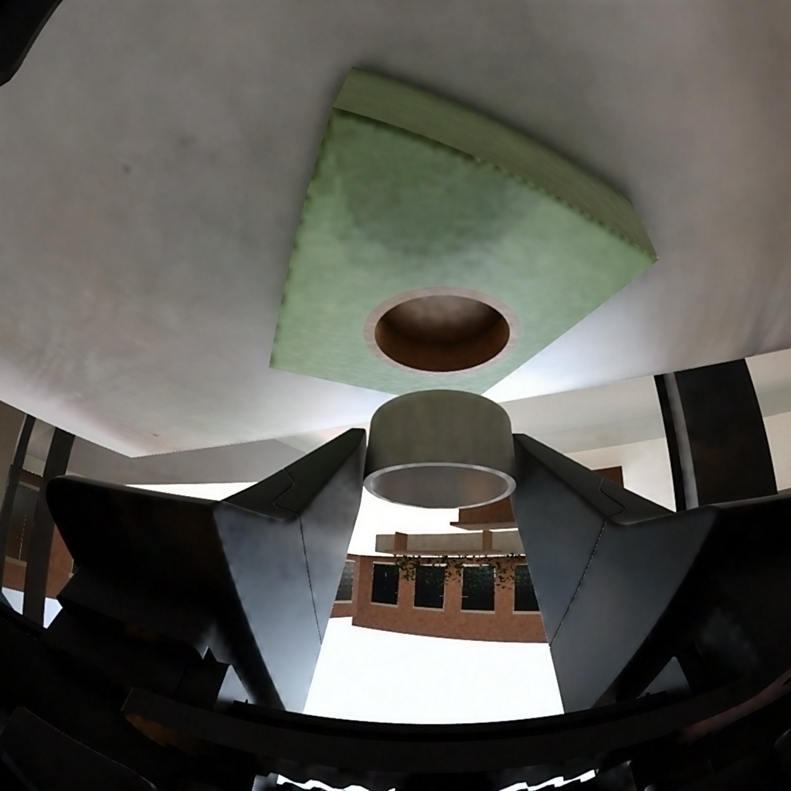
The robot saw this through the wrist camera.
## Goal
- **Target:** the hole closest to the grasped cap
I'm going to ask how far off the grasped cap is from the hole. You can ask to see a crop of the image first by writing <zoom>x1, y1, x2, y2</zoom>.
<zoom>250, 230, 560, 540</zoom>
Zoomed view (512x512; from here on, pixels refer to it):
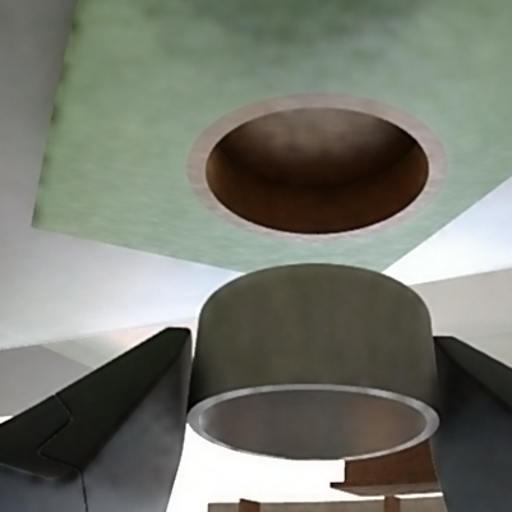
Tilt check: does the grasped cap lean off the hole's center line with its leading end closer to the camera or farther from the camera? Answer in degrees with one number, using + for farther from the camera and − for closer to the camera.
5.2
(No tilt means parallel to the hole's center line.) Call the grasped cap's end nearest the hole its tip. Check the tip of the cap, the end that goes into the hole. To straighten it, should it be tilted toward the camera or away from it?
Toward the camera
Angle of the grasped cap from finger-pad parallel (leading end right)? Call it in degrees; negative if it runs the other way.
1.0
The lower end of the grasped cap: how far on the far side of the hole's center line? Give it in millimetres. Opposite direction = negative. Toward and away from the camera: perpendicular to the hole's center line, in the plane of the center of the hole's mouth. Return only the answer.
0.1
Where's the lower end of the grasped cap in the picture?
(315, 316)
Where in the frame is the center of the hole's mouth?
(317, 180)
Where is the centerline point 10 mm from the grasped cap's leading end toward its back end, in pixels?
(314, 373)
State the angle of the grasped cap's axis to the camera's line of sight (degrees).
63.3
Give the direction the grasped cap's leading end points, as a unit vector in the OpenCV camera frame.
[0.07, -0.86, 0.50]
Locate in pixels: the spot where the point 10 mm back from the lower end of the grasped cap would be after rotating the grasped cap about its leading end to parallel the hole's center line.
(314, 375)
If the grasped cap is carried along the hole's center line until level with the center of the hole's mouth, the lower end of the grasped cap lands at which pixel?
(316, 180)
